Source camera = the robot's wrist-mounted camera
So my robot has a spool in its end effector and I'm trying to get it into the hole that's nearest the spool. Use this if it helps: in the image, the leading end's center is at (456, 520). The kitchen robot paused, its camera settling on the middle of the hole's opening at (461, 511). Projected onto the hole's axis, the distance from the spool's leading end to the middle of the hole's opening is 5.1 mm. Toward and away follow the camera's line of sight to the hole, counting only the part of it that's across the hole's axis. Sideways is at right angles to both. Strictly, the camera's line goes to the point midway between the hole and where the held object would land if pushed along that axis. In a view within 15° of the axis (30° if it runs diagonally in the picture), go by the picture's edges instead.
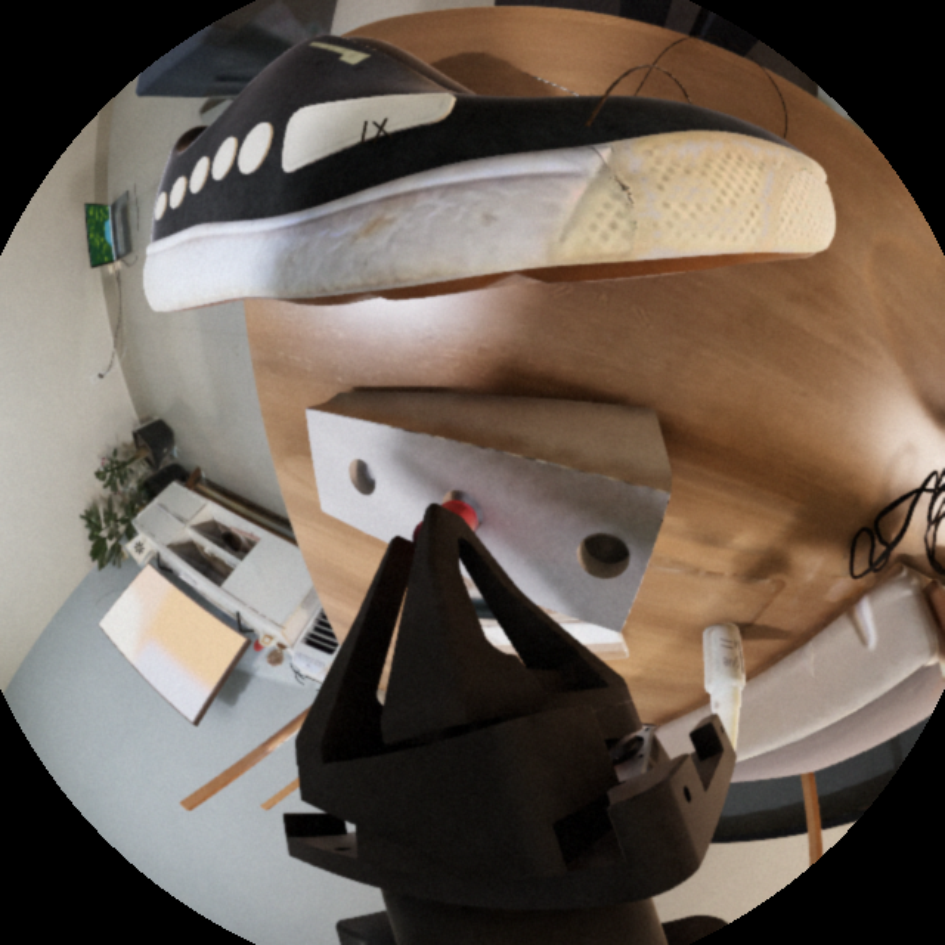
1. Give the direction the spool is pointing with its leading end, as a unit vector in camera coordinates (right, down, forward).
[0.27, -0.20, 0.94]

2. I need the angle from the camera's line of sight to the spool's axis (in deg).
27

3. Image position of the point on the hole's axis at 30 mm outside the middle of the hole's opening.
(416, 548)

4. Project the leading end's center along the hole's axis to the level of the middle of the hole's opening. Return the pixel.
(463, 515)

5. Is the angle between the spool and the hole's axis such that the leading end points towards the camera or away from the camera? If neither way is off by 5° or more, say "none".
Away

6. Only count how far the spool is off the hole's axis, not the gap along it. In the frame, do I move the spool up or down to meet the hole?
up

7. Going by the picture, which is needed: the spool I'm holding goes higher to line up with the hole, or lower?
higher
